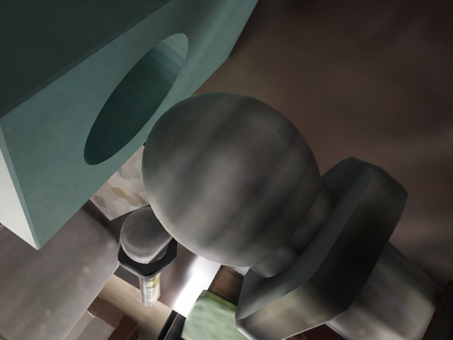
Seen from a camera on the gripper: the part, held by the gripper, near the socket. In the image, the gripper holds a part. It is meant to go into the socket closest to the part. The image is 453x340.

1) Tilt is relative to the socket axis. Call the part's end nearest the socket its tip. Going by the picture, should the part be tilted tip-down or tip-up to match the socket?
tip-down

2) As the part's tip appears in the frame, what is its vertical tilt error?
Tip tilted up

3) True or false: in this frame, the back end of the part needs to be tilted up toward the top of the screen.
True

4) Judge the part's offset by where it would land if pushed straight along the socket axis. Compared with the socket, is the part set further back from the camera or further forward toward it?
Further forward

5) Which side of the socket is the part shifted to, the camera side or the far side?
The camera side, 5.5 mm.

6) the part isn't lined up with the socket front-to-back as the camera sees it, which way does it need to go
back, away from the camera
